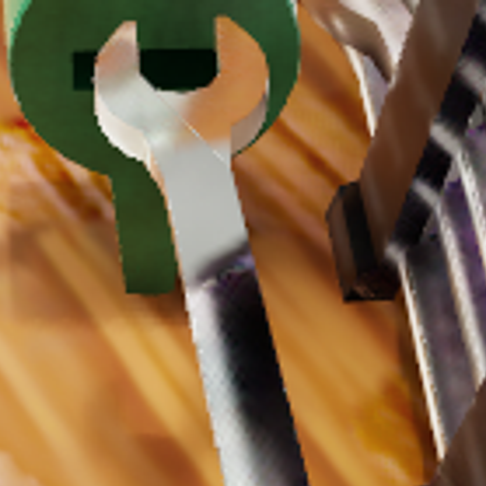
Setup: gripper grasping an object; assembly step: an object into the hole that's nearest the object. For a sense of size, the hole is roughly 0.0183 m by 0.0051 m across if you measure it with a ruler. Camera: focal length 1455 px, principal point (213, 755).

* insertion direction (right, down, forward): [-0.10, -0.91, 0.41]
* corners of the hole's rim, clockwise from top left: (71, 50), (240, 47), (237, 86), (73, 90)
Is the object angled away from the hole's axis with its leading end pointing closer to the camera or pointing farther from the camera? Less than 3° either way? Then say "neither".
neither
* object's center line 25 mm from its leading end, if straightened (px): (195, 220)
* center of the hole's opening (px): (156, 69)
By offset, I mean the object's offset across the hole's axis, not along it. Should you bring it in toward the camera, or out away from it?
Out away from it
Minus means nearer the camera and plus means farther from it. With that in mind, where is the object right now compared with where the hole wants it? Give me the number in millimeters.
-10.9 mm
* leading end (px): (171, 32)
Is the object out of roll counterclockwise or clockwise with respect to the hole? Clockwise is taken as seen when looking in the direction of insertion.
counterclockwise
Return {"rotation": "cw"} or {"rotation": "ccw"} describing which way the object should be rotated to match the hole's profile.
{"rotation": "cw"}
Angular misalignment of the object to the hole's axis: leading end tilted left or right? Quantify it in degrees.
3° left
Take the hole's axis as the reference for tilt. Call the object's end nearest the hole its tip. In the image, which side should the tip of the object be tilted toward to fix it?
Right
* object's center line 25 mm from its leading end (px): (210, 221)
